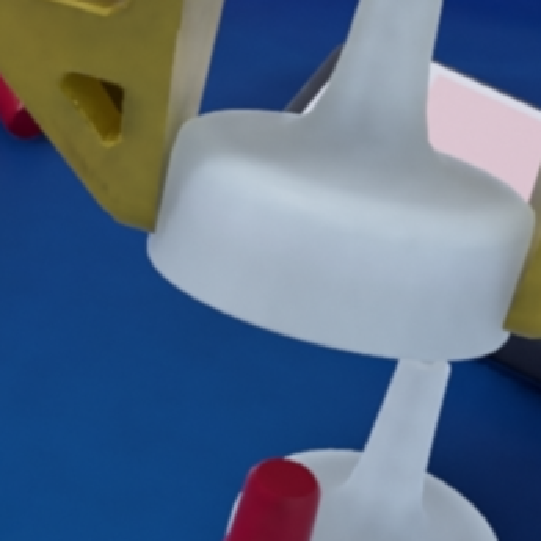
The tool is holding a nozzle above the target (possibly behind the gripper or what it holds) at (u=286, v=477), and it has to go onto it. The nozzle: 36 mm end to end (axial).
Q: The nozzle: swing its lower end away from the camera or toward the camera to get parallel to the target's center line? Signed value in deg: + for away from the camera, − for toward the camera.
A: 15
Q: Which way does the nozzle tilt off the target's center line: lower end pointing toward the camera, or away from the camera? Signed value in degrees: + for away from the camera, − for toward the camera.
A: -15
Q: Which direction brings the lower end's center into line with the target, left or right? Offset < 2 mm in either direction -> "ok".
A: ok
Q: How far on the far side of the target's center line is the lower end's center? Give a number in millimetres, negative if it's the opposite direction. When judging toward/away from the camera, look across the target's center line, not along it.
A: -1.6
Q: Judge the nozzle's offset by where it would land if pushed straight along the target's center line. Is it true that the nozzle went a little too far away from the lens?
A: No
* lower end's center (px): (328, 288)
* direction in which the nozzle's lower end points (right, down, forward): [-0.24, 0.92, 0.30]
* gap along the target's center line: 22.2 mm
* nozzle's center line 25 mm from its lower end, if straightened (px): (399, 31)
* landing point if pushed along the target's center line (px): (273, 485)
